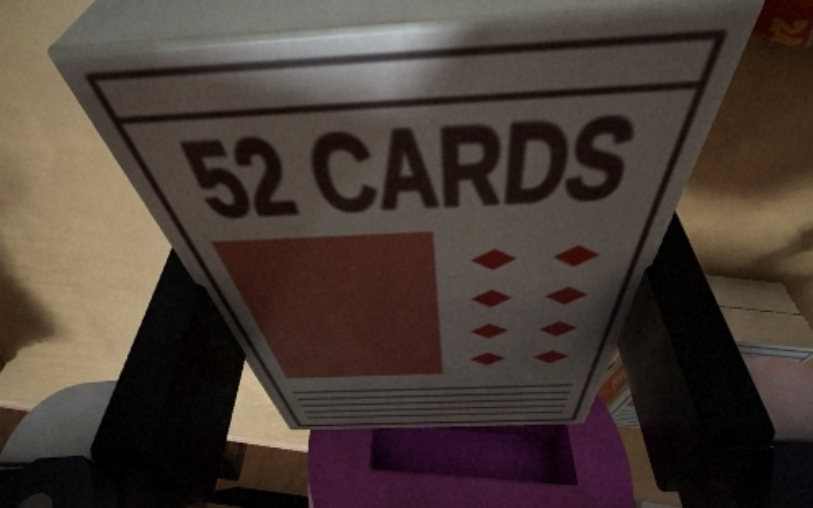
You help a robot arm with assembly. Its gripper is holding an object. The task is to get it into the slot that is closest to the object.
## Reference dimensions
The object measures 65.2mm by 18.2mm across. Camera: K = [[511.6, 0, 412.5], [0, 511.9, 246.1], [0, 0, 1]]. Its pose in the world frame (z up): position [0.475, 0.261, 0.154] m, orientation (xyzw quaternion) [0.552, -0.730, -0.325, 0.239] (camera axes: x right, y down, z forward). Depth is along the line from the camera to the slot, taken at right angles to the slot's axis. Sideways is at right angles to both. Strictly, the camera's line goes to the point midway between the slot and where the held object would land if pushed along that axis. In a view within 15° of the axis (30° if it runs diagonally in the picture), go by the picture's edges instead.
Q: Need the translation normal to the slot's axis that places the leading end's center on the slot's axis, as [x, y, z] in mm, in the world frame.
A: [-10.1, -22.0, -10.7]
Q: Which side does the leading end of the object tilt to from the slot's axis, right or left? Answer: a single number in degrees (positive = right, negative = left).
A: 11
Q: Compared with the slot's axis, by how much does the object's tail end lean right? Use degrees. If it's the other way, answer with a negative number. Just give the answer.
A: -11
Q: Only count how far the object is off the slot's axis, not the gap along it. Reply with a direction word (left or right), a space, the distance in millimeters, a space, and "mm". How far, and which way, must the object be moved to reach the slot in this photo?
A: right 16.2 mm
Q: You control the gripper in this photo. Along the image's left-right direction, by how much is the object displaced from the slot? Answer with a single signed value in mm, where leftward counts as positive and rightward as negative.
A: +16.2 mm
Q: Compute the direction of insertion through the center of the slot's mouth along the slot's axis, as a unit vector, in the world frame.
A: [-0.91, 0.42, 0.00]
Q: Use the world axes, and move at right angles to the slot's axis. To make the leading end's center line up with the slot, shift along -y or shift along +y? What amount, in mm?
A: 22.0 mm -y
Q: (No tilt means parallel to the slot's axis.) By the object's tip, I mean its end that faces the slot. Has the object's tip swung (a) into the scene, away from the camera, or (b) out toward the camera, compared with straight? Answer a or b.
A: a
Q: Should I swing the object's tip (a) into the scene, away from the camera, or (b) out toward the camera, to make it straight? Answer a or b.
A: b
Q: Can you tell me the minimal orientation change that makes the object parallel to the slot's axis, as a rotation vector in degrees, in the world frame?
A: [0, 1, -13]
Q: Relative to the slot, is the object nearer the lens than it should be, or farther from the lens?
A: Nearer
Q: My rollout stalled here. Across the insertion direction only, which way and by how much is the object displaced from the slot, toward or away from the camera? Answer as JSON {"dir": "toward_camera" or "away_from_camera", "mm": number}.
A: {"dir": "toward_camera", "mm": 20.9}
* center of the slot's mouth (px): [474, 444]
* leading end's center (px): [433, 389]
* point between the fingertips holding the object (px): [420, 224]
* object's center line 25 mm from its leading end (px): [427, 331]
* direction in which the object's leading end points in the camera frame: [0.08, 0.66, 0.75]
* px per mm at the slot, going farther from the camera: 2.8
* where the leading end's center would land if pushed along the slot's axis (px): [401, 473]
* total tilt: 13°
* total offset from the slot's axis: 26.4 mm
